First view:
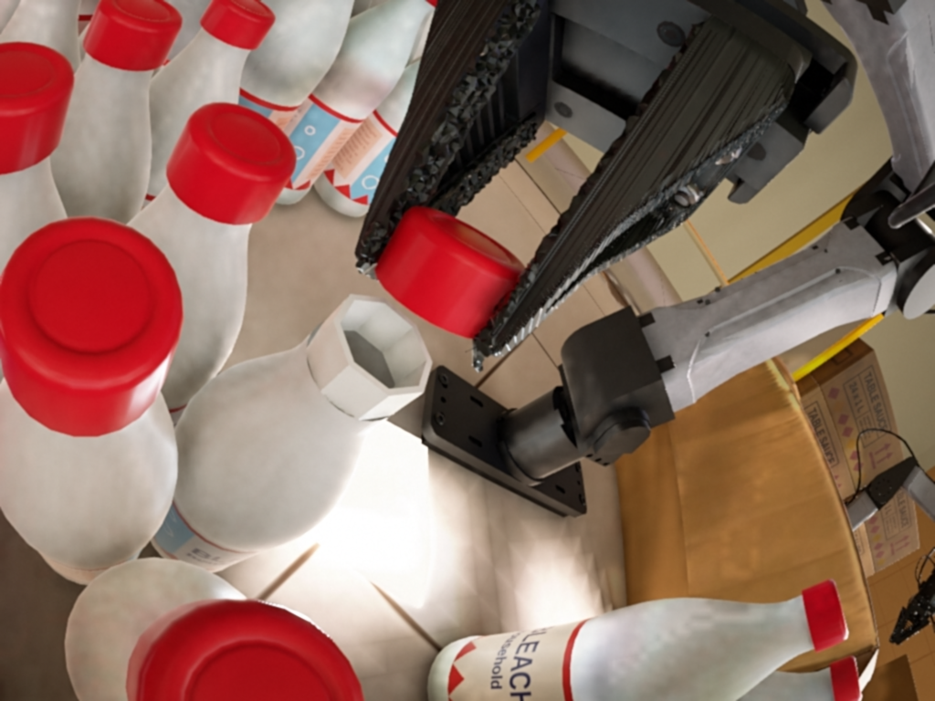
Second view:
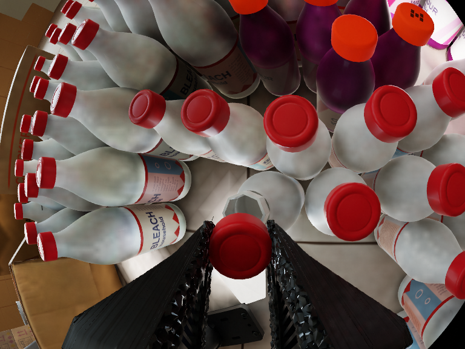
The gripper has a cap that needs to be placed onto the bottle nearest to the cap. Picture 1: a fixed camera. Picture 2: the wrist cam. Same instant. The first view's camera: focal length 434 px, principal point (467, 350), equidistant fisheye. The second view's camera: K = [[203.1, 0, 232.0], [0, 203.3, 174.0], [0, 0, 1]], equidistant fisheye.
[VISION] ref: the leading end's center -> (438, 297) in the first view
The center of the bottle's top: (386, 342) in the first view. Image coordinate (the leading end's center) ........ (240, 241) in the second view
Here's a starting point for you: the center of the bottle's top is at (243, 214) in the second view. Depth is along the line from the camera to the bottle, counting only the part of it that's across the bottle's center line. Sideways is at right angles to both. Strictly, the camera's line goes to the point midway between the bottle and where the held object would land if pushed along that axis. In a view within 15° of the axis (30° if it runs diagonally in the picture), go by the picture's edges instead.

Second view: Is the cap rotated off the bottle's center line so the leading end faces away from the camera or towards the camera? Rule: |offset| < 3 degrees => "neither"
Away

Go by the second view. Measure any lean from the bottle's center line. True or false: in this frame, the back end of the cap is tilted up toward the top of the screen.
False
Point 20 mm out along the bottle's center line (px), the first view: (456, 282)
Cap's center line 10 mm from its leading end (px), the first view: (461, 257)
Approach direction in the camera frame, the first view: [-0.70, 0.50, 0.51]
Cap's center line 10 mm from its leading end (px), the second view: (240, 249)
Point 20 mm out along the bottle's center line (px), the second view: (227, 220)
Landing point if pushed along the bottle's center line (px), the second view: (245, 237)
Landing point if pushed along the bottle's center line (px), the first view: (412, 319)
